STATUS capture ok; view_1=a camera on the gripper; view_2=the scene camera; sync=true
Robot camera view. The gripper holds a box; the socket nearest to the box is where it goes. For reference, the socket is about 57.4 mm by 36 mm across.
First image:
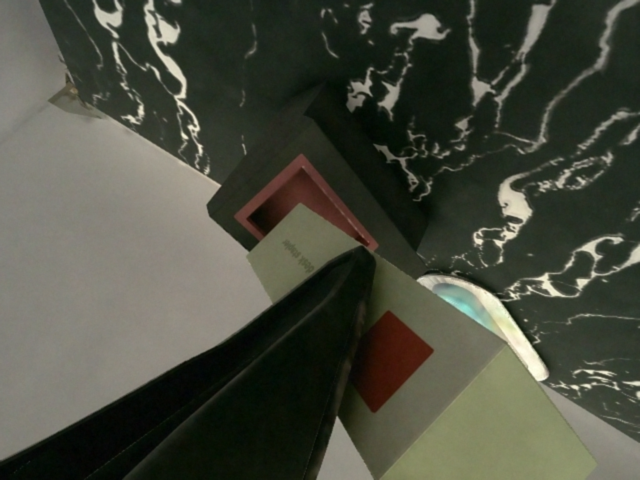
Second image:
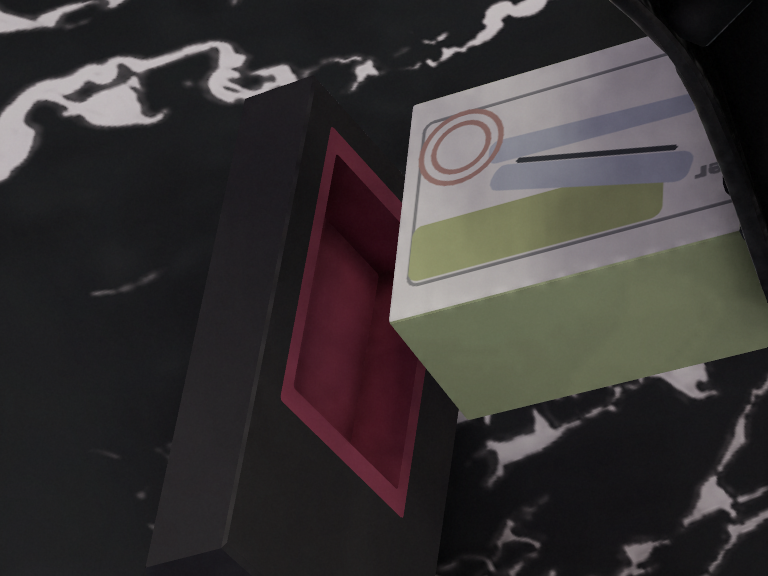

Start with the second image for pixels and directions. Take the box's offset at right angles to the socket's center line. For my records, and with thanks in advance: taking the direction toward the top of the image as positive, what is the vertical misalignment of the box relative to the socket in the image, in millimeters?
+6.7 mm
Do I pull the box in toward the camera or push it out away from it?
Push it out away from the camera, 7.7 mm.
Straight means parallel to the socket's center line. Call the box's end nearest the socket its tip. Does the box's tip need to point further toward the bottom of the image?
Yes
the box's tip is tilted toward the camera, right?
yes
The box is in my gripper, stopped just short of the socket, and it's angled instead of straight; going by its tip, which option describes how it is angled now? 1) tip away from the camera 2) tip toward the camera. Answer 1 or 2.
2
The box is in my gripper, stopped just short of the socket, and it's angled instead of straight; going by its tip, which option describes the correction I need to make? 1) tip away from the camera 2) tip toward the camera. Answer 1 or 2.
1
